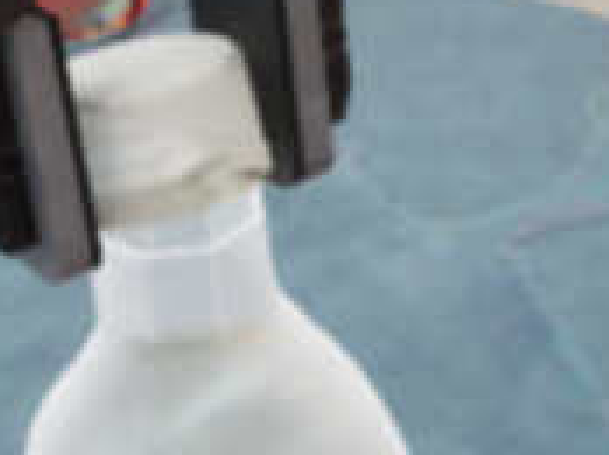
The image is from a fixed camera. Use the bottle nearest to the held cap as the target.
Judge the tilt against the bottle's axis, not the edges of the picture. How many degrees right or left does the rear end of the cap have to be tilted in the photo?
4° right.

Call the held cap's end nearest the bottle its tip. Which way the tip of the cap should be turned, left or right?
It should be turned to the left.

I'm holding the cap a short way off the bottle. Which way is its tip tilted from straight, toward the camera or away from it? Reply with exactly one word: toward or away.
toward

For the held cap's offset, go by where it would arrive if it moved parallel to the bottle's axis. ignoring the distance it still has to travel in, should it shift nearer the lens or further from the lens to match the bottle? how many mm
nearer the lens, 3 mm

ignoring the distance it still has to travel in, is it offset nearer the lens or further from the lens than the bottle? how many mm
further from the lens, 3 mm

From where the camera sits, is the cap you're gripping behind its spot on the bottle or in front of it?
Behind

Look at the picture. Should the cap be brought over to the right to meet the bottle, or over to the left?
right

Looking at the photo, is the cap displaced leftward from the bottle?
Yes
